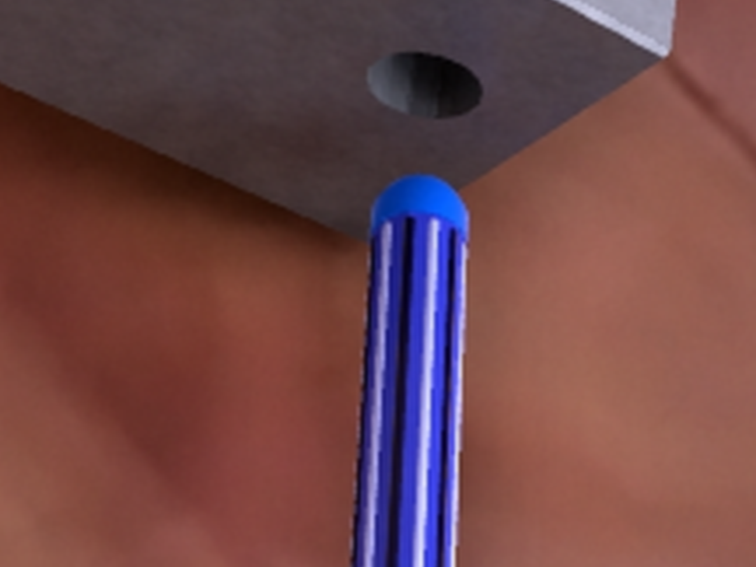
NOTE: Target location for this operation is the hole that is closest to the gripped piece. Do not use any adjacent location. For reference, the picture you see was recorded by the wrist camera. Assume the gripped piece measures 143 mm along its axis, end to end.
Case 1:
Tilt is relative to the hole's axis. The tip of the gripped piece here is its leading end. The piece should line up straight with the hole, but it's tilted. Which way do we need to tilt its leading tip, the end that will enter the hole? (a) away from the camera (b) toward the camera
b

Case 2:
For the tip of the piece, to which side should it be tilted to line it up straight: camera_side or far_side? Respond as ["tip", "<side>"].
["tip", "camera_side"]

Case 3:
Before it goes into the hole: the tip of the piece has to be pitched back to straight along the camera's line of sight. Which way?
Toward the lens

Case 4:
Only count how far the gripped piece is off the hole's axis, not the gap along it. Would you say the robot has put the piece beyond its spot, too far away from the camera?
Yes

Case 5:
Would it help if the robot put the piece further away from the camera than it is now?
No

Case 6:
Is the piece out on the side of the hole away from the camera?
Yes

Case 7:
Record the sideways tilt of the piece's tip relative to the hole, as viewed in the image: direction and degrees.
Left, 4°

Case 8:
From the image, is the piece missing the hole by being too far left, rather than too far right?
No

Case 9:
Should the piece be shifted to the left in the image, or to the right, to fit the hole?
It should be shifted to the left.
